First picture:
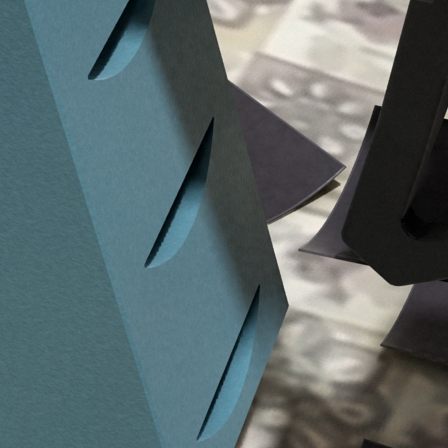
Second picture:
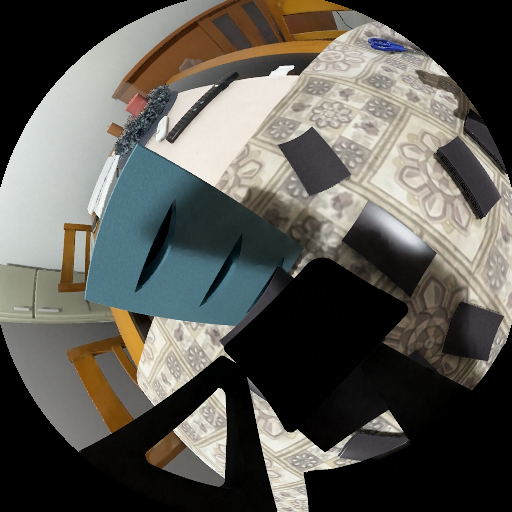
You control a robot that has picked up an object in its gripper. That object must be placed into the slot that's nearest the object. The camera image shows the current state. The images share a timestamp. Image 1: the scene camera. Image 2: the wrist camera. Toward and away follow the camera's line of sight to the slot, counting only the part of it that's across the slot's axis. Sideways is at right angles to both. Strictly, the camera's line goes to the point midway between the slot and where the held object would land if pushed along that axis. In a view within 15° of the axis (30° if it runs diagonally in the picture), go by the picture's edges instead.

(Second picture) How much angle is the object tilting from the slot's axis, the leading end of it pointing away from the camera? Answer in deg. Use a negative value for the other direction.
-15
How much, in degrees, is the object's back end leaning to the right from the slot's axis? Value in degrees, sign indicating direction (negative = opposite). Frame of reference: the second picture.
+3
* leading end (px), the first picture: (337, 188)
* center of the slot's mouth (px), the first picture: (185, 207)
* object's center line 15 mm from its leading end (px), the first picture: (412, 204)
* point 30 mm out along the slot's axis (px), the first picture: (330, 199)
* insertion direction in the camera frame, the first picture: [-0.94, 0.06, 0.35]
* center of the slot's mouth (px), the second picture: (224, 274)
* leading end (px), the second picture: (249, 307)
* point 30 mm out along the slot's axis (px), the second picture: (249, 307)
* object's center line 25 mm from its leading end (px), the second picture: (285, 346)
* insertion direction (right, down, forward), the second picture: [-0.53, -0.46, 0.72]
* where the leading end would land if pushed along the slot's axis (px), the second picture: (222, 272)
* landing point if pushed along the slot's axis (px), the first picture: (184, 198)
